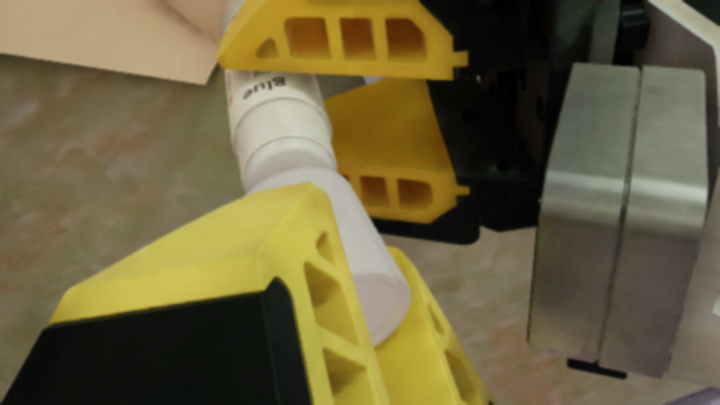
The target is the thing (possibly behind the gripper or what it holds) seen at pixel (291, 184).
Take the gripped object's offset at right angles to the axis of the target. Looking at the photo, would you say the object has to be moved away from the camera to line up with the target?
Yes
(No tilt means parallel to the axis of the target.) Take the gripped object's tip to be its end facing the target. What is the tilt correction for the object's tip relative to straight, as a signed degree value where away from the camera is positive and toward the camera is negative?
+8°
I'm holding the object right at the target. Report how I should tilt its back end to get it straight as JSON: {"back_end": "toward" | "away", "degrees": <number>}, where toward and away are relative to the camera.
{"back_end": "toward", "degrees": 8}
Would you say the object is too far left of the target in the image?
Yes
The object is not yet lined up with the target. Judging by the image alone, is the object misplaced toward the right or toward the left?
Toward the left
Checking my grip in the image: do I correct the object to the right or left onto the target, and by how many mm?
Right, 1 mm
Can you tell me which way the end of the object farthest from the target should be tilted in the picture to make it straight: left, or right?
Left
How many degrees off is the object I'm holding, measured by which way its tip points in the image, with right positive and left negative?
-11°
